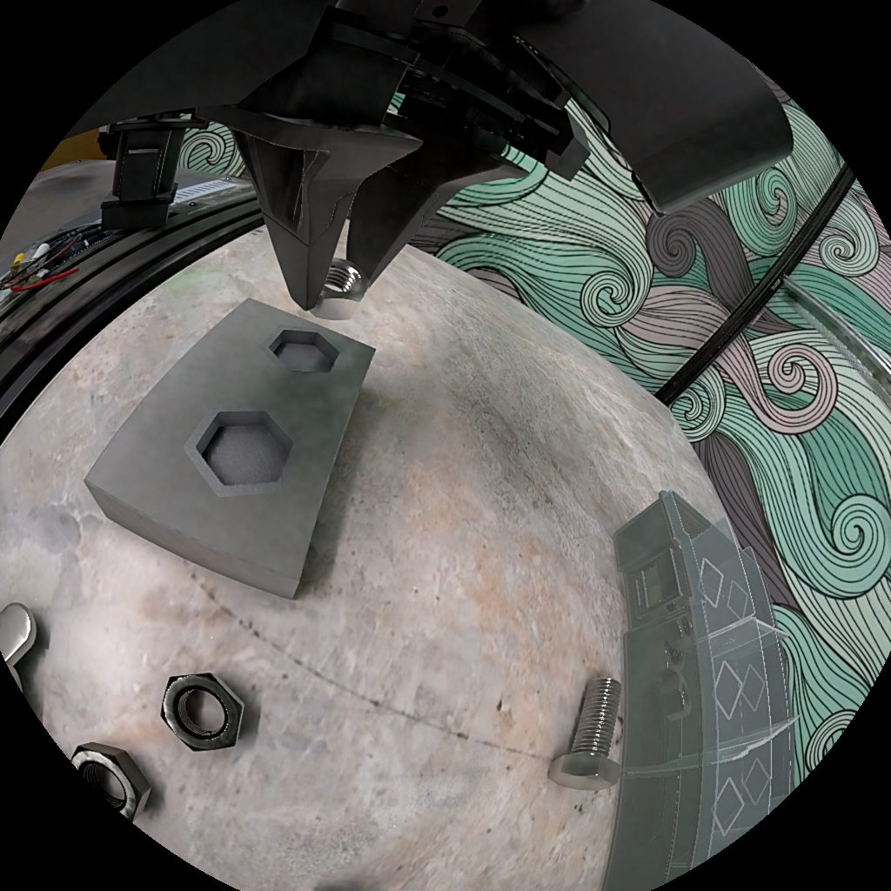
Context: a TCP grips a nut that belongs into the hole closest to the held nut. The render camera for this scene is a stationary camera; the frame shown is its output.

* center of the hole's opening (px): (305, 349)
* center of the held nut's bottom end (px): (329, 299)
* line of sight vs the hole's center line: 54°
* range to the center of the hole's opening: 14.7 cm
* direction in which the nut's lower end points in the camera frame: [-0.53, 0.37, 0.76]
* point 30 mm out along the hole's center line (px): (325, 287)
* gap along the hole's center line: 23.5 mm
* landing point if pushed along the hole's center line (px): (313, 345)

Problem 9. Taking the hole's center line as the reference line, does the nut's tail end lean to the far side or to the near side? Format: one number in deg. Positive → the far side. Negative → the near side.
-15

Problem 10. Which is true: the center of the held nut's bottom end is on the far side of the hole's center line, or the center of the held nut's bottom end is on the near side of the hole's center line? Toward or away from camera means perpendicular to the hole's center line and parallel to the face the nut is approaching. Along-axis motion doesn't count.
far side
